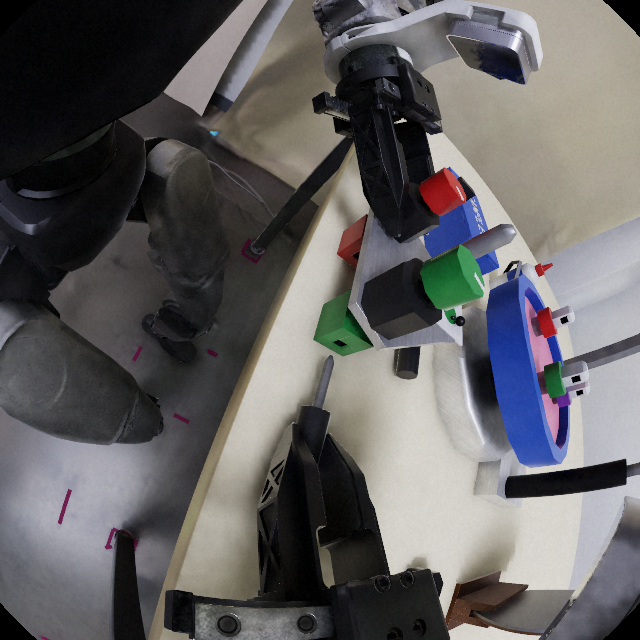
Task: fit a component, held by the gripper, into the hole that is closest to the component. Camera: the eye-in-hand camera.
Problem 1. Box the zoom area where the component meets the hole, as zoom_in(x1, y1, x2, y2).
zoom_in(270, 320, 380, 430)
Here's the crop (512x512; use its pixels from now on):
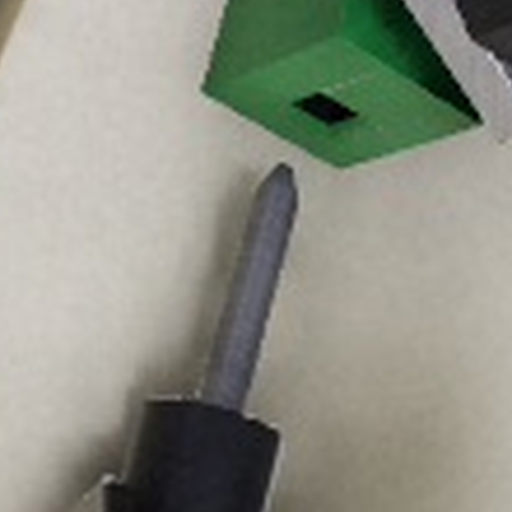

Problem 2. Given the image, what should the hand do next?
Move the component 3 mm right and 4 mm farther from the camera. Then guide it straight in.
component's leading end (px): (285, 165)
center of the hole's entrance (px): (324, 112)
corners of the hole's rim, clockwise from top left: (287, 107), (321, 93), (362, 118), (328, 130)
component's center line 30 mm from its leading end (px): (213, 427)
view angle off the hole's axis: 63.1°
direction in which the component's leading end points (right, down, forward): [0.25, -0.83, 0.49]
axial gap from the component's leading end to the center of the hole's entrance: 9 mm
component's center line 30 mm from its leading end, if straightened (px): (215, 426)
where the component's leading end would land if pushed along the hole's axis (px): (304, 91)
